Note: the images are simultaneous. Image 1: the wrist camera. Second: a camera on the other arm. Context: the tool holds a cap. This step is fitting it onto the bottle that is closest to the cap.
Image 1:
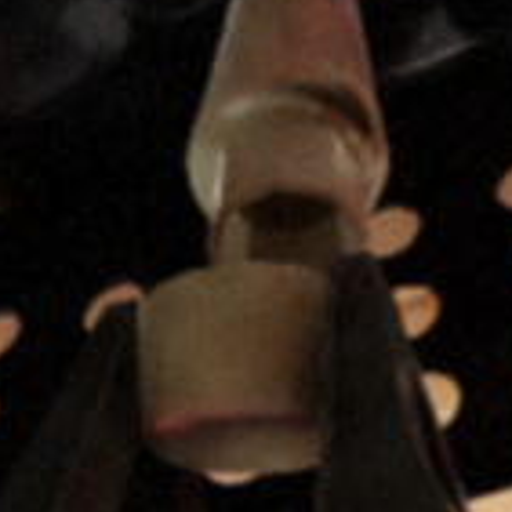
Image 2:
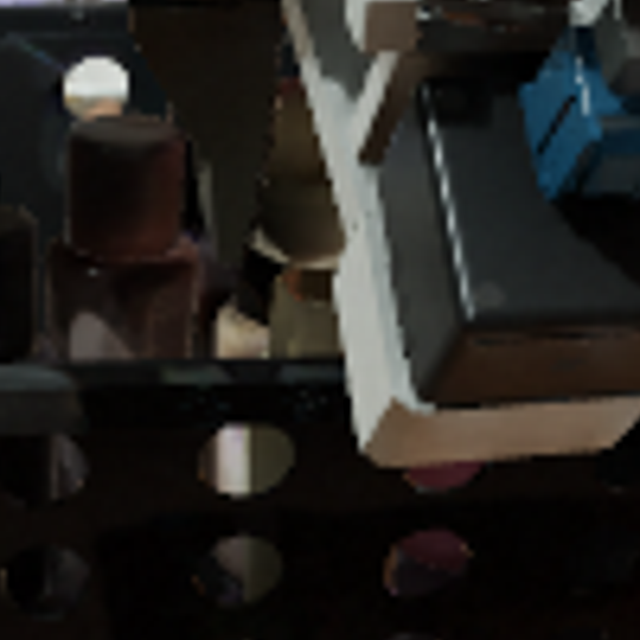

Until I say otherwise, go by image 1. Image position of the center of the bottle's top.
(287, 246)
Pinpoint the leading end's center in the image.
(244, 305)
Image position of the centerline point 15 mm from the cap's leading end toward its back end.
(249, 413)
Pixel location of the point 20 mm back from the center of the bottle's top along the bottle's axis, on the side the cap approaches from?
(287, 343)
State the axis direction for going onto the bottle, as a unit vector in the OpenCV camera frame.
[0.01, -0.38, 0.92]
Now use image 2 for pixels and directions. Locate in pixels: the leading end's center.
(315, 211)
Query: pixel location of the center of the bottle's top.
(341, 283)
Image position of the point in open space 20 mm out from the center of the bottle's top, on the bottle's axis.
(352, 175)
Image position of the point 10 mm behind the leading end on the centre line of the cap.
(320, 170)
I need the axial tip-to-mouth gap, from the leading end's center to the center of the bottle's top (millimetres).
12.6
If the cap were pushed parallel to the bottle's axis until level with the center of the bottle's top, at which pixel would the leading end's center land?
(308, 279)
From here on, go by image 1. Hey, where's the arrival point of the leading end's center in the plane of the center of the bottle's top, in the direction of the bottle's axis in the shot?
(247, 246)
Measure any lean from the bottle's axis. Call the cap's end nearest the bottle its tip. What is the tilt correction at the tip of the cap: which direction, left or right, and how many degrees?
Right, 4.2°
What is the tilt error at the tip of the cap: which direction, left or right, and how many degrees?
Left, 4.2°
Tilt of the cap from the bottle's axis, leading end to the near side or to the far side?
near side
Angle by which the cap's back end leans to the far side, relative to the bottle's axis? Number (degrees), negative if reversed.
24.2
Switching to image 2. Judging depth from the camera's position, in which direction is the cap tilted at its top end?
Toward the camera's position
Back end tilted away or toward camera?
toward
